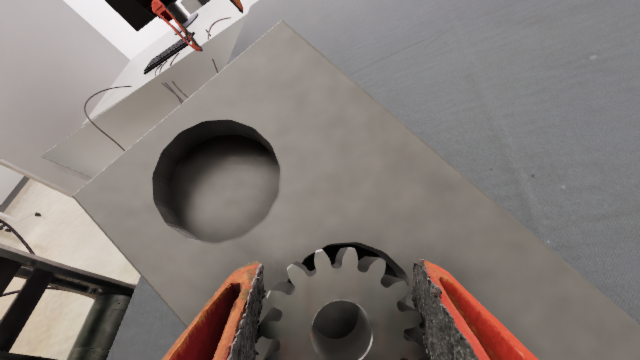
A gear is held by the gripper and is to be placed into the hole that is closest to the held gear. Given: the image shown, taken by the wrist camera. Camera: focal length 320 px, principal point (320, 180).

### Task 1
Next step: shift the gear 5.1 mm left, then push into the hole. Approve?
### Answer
No. That move goes the wrong way. Shift the gear 5.1 mm right. Then push it straight in.
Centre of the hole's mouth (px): (349, 313)
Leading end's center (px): (335, 313)
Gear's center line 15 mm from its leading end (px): (338, 323)
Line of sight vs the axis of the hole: 10°
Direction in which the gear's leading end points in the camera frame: [-0.02, 0.22, 0.98]
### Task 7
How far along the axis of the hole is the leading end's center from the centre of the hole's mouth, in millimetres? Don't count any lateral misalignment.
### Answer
Can't tell exactly when looking along the axis: roughly 1 to 13 mm. A side view would settle it.
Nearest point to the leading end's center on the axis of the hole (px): (350, 314)
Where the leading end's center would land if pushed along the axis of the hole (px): (334, 312)
